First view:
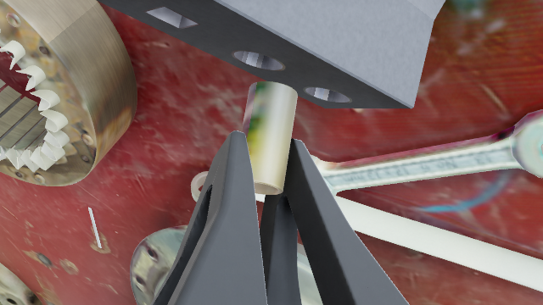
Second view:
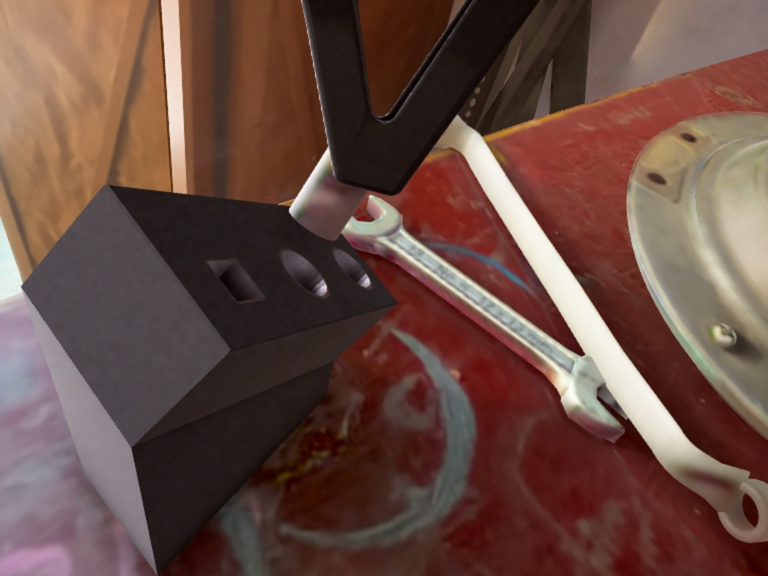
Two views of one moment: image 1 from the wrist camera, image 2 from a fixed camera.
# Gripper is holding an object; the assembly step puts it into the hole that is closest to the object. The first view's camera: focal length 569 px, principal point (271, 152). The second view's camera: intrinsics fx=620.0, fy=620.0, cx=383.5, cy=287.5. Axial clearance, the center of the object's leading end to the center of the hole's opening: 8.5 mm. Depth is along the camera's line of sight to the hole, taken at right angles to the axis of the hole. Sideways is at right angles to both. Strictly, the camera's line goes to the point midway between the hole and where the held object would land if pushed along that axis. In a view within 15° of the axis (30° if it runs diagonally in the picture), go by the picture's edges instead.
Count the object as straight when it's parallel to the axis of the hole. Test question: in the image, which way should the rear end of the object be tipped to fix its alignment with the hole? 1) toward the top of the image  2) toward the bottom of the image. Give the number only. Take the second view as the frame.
2

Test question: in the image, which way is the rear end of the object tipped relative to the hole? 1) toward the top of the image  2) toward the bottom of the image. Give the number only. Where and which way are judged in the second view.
1

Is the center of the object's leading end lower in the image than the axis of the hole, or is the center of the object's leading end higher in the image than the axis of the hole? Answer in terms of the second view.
Higher

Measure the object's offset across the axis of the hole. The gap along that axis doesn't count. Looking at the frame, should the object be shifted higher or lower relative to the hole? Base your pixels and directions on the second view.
Lower

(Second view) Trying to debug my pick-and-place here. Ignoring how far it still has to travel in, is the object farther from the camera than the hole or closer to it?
Farther

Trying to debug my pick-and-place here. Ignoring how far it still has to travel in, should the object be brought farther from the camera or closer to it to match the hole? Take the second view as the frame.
Closer
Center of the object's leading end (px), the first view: (273, 91)
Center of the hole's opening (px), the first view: (258, 60)
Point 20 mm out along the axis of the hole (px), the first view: (239, 129)
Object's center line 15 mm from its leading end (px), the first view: (264, 143)
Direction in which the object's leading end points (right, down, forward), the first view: [0.15, -0.94, 0.29]
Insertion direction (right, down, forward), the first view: [0.25, -0.96, 0.12]
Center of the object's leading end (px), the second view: (313, 224)
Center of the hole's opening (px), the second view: (305, 272)
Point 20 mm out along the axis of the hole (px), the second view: (364, 215)
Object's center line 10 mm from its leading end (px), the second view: (335, 189)
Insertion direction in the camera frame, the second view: [-0.70, 0.64, 0.30]
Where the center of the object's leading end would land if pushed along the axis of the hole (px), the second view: (289, 247)
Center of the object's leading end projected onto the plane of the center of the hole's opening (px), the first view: (281, 61)

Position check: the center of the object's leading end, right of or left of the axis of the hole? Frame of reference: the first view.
Right

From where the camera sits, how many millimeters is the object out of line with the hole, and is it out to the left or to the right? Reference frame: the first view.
6.2 mm, to the right
